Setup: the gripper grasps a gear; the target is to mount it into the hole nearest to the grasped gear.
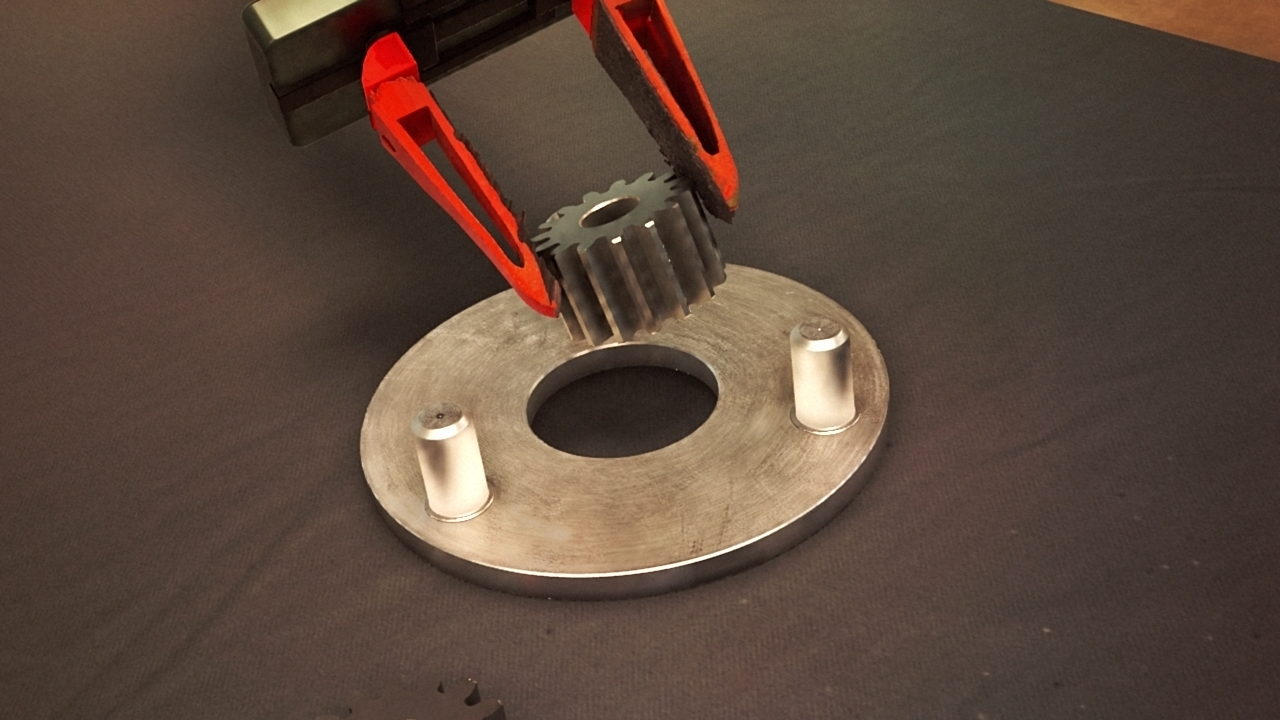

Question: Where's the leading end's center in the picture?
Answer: (647, 301)
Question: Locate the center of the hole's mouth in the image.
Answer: (621, 397)
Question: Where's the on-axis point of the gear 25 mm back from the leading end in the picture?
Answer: (609, 213)
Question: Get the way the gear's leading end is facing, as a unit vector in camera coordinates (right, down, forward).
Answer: [0.37, 0.84, 0.39]
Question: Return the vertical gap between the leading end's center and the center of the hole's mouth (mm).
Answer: 30.2 mm
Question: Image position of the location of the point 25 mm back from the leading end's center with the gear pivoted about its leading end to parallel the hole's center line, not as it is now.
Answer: (635, 214)
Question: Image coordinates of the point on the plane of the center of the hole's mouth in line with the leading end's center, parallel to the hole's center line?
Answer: (661, 400)
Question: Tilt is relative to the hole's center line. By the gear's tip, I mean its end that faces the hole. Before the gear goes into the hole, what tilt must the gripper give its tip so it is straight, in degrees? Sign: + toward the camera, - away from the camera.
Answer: -10°
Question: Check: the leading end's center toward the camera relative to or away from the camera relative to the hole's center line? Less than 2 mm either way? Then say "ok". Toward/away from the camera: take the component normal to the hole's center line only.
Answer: Toward
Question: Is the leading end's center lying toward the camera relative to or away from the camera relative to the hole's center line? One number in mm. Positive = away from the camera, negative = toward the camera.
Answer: -3.9
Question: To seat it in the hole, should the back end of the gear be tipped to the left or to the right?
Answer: right
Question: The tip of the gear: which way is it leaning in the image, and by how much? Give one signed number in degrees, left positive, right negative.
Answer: -14°
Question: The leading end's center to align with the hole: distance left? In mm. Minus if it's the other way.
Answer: 10.0
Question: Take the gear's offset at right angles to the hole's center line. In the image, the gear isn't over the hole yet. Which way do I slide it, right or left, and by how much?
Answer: Left, 10.0 mm
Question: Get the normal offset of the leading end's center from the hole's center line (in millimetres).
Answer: 10.7 mm
